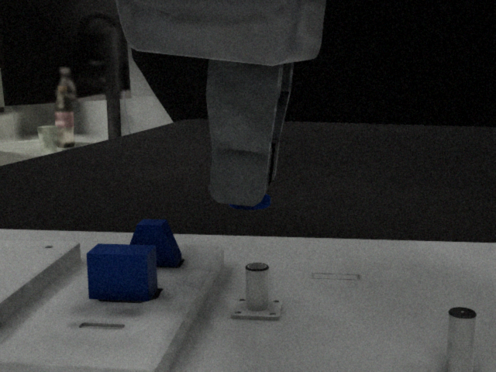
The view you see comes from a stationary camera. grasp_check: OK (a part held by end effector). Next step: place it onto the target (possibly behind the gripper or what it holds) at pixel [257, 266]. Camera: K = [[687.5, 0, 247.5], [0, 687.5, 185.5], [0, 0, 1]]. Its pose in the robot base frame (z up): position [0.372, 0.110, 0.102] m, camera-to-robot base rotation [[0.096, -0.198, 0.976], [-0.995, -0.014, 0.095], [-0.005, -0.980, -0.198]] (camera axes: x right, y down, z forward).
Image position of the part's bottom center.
[249, 205]

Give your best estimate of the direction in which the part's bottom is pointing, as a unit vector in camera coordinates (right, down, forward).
[0.00, 0.98, 0.19]

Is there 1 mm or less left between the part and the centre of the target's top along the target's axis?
no

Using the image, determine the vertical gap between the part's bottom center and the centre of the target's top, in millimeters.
22.6 mm

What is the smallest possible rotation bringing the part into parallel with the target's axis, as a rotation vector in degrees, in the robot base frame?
[0, -1, 0]

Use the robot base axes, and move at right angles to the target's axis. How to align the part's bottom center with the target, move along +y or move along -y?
-y

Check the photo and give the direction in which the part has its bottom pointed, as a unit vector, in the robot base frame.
[-0.01, 0.00, -1.00]

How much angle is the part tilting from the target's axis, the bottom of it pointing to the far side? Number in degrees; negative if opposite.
-1
